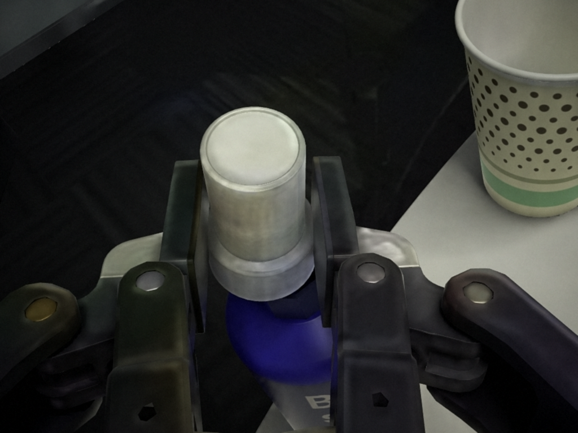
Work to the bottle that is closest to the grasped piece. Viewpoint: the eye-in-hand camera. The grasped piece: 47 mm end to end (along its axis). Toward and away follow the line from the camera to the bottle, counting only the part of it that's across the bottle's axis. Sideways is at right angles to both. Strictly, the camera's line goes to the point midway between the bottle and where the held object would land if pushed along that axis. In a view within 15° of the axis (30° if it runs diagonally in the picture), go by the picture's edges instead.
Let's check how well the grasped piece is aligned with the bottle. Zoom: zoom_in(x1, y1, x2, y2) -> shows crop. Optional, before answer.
zoom_in(150, 60, 440, 350)
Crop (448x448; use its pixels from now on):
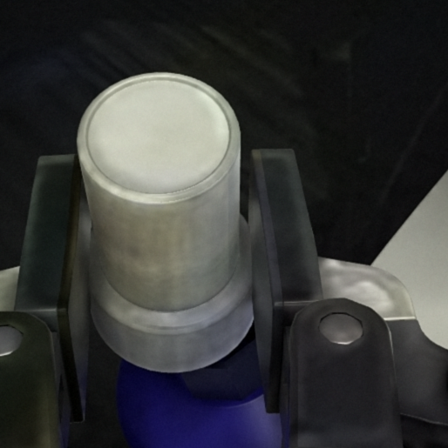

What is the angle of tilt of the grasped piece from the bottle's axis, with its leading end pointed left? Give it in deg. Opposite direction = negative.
10.1

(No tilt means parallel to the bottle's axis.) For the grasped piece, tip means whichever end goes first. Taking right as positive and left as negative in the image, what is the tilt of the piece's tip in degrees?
-10.1°

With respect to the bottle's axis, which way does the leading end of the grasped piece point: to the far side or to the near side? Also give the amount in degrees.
Far side, 11.6°

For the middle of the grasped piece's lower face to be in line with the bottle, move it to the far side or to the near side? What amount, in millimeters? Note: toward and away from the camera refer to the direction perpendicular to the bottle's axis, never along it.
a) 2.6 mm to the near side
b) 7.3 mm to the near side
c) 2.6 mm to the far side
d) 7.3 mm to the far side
a

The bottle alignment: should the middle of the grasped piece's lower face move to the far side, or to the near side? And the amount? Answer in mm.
Near side, 2.6 mm

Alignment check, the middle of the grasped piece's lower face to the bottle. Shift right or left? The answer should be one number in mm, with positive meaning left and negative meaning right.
-4.7

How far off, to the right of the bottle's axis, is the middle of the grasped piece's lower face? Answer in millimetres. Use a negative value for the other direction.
-4.7
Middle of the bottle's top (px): (212, 314)
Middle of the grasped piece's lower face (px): (173, 296)
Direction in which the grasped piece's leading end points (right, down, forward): [0.00, 0.51, 0.86]
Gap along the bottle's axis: 6.0 mm
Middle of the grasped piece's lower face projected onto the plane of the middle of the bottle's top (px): (183, 314)
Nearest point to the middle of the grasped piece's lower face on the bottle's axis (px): (203, 295)
